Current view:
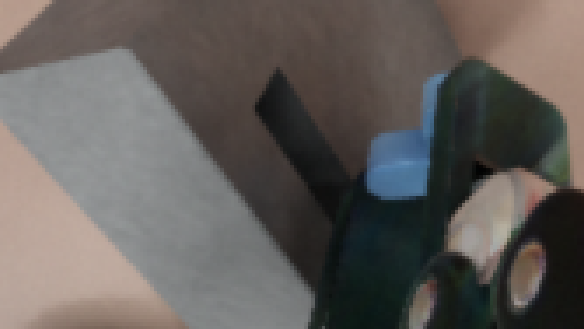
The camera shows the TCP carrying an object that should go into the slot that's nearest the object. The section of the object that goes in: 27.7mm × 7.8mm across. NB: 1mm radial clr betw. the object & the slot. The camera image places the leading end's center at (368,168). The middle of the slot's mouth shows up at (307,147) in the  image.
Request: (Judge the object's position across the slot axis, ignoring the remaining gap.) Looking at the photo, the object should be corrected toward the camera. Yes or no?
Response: Yes
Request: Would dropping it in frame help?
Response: No
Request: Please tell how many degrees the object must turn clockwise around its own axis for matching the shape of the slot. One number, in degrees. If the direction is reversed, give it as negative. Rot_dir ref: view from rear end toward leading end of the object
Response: -1
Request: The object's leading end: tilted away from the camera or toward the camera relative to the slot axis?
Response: Toward
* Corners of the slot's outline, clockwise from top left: (278,65), (352,180), (335,227), (253,108)
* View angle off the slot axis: 55°
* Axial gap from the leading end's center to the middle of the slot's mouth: 9.0 mm
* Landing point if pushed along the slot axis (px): (324,173)
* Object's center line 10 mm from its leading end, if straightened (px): (420,161)
